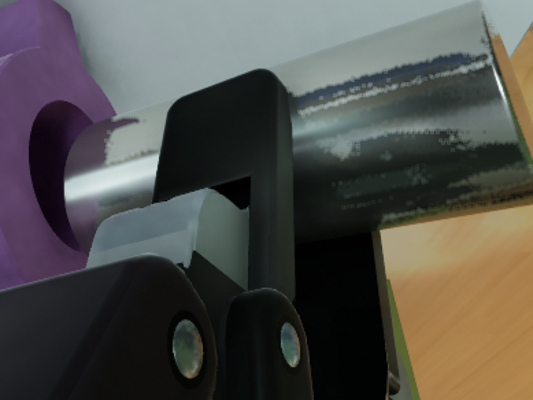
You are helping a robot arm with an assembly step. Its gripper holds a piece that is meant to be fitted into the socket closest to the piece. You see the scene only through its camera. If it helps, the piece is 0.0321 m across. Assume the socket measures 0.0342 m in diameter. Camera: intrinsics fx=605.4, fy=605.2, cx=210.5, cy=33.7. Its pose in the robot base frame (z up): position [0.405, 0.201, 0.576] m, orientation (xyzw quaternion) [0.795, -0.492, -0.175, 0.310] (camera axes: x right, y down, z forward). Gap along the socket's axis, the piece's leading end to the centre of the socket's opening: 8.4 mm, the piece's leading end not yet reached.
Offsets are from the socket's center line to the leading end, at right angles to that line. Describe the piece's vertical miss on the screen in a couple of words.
Too far down

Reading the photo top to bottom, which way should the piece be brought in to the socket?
Toward the top

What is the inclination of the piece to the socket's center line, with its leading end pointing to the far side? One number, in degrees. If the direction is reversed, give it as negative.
+12

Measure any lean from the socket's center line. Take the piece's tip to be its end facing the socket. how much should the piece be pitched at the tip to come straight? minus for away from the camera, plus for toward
+12°

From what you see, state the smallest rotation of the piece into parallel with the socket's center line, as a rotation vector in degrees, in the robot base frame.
[6, 7, -8]

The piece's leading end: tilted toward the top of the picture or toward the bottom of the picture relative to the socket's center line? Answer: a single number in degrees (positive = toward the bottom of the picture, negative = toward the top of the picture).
-2

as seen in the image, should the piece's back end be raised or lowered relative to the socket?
it should be raised.

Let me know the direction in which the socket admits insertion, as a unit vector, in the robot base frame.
[-0.79, 0.62, 0.00]

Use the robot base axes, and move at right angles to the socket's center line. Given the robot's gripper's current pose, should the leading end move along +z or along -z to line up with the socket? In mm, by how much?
5.8 mm -z

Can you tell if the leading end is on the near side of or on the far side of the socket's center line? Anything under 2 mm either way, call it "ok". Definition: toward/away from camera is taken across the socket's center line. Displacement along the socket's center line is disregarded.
ok

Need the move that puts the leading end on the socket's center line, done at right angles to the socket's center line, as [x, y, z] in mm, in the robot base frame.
[2.2, 2.8, -5.8]

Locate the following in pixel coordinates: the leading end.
(115, 194)

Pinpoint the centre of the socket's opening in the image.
(77, 173)

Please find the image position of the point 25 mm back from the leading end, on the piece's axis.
(212, 170)

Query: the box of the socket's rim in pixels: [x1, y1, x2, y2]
[28, 100, 117, 253]

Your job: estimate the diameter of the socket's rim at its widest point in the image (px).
156

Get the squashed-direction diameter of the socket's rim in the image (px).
82

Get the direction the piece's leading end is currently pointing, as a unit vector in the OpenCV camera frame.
[-0.83, 0.31, 0.46]

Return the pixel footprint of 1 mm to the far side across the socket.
2.4

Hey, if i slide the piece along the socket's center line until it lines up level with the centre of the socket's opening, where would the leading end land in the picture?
(82, 204)

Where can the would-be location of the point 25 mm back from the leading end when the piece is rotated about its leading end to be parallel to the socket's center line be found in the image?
(221, 162)

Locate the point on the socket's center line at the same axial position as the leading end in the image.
(109, 163)
